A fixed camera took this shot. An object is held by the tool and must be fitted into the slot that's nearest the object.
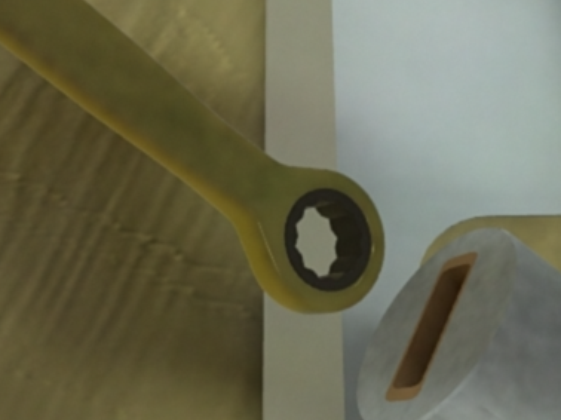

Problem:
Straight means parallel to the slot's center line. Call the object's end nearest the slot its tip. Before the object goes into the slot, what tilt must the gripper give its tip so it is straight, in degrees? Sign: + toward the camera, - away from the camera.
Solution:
+7°
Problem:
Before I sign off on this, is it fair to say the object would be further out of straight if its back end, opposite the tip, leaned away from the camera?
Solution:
No
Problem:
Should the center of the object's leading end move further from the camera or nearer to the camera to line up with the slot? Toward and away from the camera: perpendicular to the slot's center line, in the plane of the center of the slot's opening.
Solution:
Nearer
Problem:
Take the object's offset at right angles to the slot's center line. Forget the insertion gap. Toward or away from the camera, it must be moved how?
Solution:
Toward the camera
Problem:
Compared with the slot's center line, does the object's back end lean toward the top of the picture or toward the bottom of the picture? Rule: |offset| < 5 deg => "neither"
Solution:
neither
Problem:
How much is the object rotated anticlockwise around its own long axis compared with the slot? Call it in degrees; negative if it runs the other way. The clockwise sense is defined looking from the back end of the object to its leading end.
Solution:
-1
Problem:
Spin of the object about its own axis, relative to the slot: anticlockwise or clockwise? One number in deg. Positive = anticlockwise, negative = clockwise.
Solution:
-1
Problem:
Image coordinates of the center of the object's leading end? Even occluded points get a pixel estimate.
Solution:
[366, 282]
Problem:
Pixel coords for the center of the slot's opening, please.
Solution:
[431, 325]
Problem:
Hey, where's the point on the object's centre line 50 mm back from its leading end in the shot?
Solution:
[108, 73]
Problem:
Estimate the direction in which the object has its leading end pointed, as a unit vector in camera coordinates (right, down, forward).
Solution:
[0.71, 0.58, 0.41]
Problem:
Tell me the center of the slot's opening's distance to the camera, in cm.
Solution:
14.4 cm
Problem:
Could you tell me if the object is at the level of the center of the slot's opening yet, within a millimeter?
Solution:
No
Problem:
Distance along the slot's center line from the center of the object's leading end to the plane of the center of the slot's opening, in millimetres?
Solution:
13 mm
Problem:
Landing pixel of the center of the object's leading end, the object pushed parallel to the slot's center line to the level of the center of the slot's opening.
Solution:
[426, 324]
